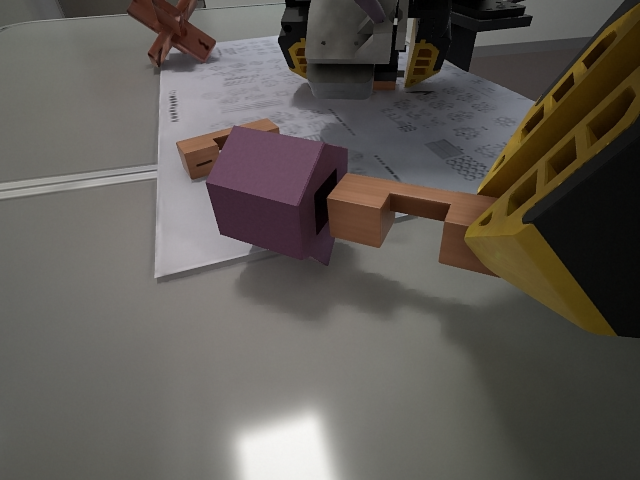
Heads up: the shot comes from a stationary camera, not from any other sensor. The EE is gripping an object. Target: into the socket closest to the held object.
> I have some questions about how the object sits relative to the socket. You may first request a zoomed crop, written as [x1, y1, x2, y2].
[250, 80, 500, 330]
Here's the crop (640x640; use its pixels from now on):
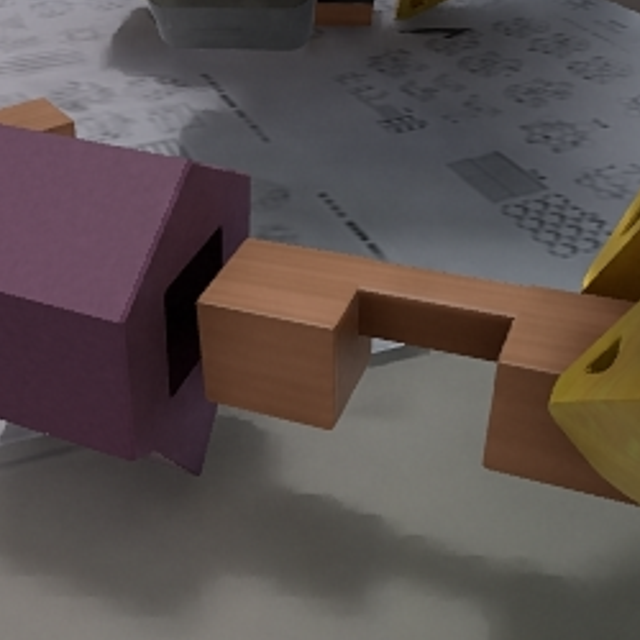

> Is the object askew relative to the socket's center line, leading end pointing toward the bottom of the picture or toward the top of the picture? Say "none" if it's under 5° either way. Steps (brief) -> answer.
Leading end at (224, 318)
30 mm back along its center line: (420, 358)
If it were straight, that would be at (419, 367)
The difference has a component of 8.5 px toward the top of the picture
At about 7.15 px/mm, that's 8.5 / 7.15 = 1.2 mm
Its rear end leans asin(1.2 / 30) = 2° that way, so its leading end points toward the bottom of the picture
Final answer: none

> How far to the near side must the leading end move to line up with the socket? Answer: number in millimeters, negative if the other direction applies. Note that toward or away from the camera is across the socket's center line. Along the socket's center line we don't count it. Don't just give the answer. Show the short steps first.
Leading end at (224, 318), socket at (195, 312)
Gap along the axis ≈ 4.7 mm
Pushed straight in, it lands at (197, 311)
Its miss has a component of 1.0 px to the far side
Scale that way ≈ 2.3 px/mm
Offset = 1.0 / 2.3 = 0.4 mm
Final answer: 0.4

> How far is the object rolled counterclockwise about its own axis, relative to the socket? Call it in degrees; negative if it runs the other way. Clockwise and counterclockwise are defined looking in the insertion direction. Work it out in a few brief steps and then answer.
Across its leading end, its midline runs from (220, 266) to (228, 366)
Matched to the socket, that would run from (221, 265) to (228, 367)
So it's rolled about 1° counterclockwise
Final answer: 1

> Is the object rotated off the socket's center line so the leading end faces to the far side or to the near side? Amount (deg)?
Far side, 3°
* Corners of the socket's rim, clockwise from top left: (221, 223), (222, 328), (169, 400), (163, 292)
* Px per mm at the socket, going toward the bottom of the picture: 6.5
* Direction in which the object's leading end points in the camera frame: [-0.89, -0.22, 0.39]
